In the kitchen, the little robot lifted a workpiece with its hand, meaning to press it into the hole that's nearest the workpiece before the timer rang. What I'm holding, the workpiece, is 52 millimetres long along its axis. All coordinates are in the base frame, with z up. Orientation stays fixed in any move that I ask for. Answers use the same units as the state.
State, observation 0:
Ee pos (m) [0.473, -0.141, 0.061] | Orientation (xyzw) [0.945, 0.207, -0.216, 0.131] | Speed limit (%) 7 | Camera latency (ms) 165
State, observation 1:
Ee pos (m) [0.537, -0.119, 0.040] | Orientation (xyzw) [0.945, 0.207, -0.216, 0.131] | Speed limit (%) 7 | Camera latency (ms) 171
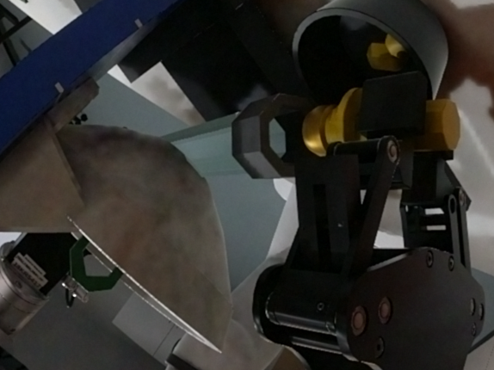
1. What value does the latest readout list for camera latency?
171 ms
